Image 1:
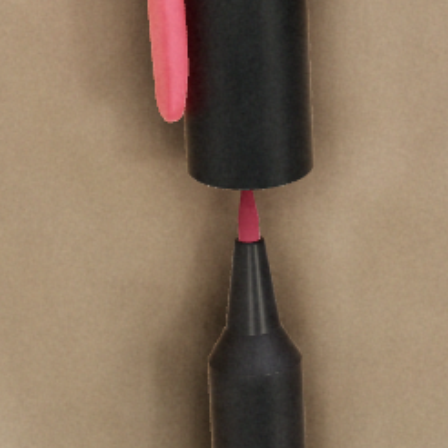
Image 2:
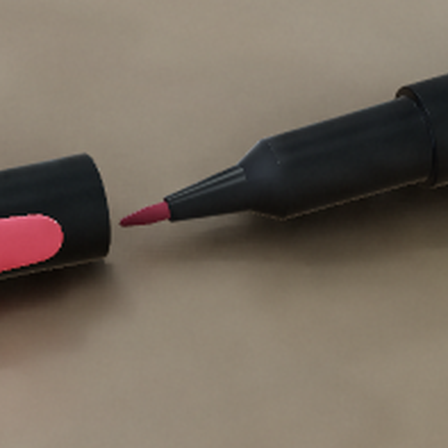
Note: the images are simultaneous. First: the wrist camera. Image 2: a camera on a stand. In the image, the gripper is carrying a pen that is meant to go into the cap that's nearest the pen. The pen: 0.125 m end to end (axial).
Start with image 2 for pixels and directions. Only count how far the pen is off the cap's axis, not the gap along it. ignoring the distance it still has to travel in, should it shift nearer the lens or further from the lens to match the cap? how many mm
nearer the lens, 1 mm
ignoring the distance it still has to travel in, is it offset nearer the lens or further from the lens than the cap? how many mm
further from the lens, 1 mm
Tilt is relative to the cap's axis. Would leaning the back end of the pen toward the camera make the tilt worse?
Yes
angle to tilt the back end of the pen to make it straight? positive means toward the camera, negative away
-3°
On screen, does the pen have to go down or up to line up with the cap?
Up
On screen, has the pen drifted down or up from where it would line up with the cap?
Down
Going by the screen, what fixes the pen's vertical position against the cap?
Bring it higher
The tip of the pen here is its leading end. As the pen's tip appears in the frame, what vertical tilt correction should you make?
Tip tilted up
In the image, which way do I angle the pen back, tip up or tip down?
Tip up
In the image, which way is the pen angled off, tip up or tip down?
Tip down
